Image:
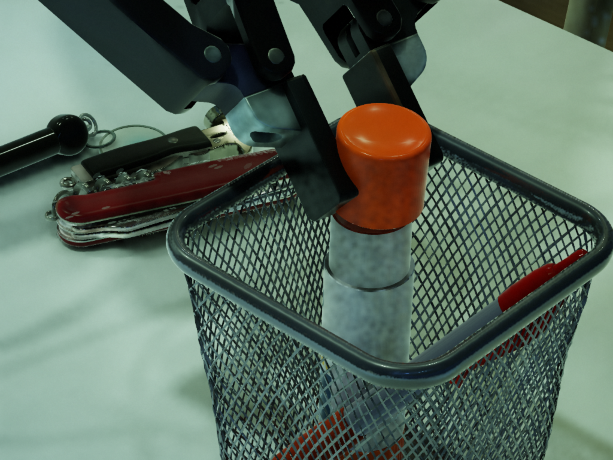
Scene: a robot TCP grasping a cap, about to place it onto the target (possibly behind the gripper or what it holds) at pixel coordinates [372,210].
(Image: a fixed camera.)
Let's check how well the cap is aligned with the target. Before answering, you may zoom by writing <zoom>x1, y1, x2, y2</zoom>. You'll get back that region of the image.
<zoom>300, 90, 460, 250</zoom>
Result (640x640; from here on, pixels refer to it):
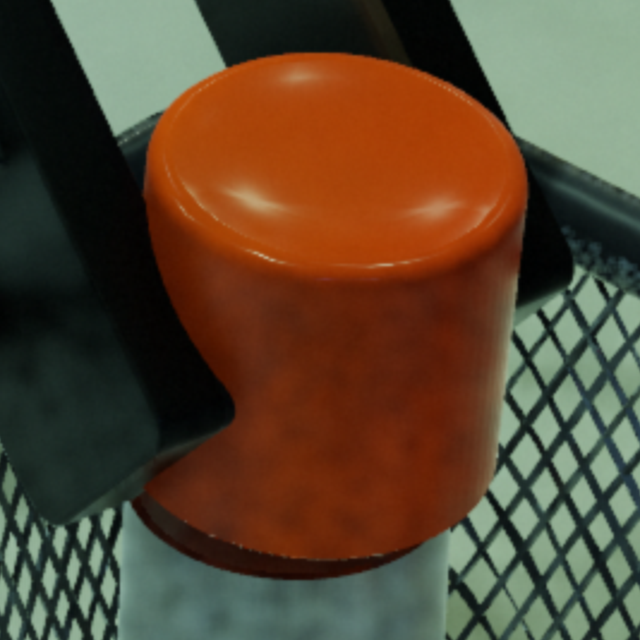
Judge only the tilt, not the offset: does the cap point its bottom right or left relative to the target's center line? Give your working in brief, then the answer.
Bottom at (307, 442)
20 mm back along its center line: (332, 218)
If it were straight, that would be at (318, 210)
The difference has a component of 14.5 px right
At about 14.27 px/mm, that's 14.5 / 14.27 = 1.0 mm
Its rear end leans asin(1.0 / 20) = 3° that way, so its bottom points left
Answer: left
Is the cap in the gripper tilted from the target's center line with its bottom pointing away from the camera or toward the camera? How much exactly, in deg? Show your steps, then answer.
If it were straight, the cap would be seen about 55° from end-on
It's seen about 52° from end-on
Its rear end leans 55 - 52 = 3° toward the camera, so its bottom points away from the camera
Answer: away, 3 deg
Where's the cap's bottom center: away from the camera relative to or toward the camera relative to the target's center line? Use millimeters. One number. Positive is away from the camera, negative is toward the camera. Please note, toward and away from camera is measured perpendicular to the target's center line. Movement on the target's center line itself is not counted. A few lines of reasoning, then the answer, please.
Bottom at (307, 442), target at (289, 481)
Gap along the axis ≈ 4.4 mm
Pushed straight on, it lands at (304, 491)
Its miss has a component of 9.6 px toward the camera
Scale that way ≈ 8.13 px/mm
Offset = 9.6 / 8.13 = 1.2 mm
Answer: -1.2
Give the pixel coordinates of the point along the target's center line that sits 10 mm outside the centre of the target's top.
(294, 367)
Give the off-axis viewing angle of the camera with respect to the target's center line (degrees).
54 deg
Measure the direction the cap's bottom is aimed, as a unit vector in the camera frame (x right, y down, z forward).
[-0.07, 0.78, 0.63]
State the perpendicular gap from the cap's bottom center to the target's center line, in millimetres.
1.7 mm
